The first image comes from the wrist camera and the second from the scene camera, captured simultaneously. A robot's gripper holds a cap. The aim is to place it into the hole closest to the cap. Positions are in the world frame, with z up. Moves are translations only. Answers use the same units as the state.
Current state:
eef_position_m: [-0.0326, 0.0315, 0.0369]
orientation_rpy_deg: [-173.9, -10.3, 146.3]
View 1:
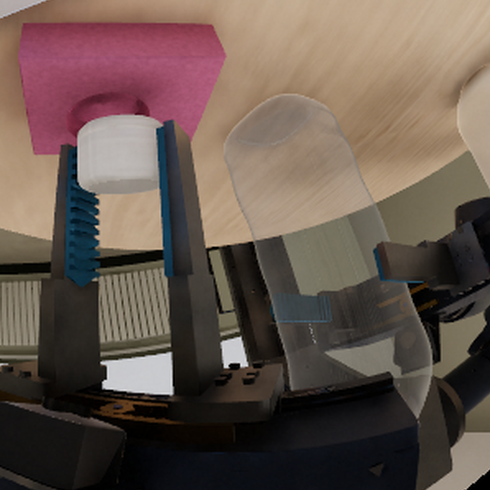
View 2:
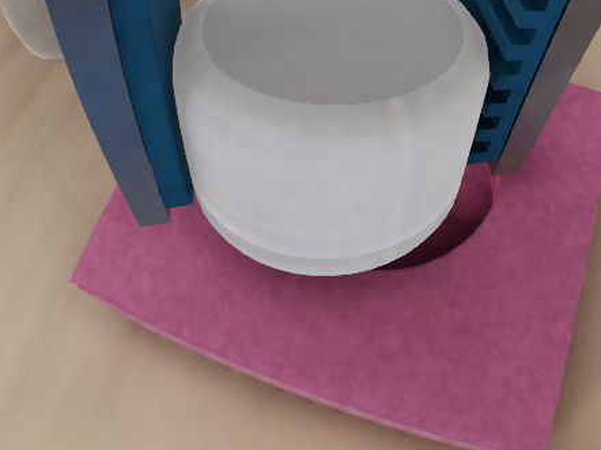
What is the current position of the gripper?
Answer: [-0.0326, 0.0315, 0.0369]

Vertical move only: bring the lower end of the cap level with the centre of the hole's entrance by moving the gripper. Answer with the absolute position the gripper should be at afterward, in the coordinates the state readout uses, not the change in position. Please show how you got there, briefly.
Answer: Now at [-0.0326, 0.0315, 0.0369]
Move by [0.0000, 0.0000, -0.0125]
x: -0.0326 + 0.0000 = -0.0326
y: 0.0315 + 0.0000 = 0.0315
z: 0.0369 - 0.0125 = 0.0244
=> [-0.0326, 0.0315, 0.0244]

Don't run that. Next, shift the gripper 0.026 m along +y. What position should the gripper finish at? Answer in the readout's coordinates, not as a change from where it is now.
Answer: [-0.0326, 0.0575, 0.0369]

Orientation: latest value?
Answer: [-173.9, -10.3, 146.3]
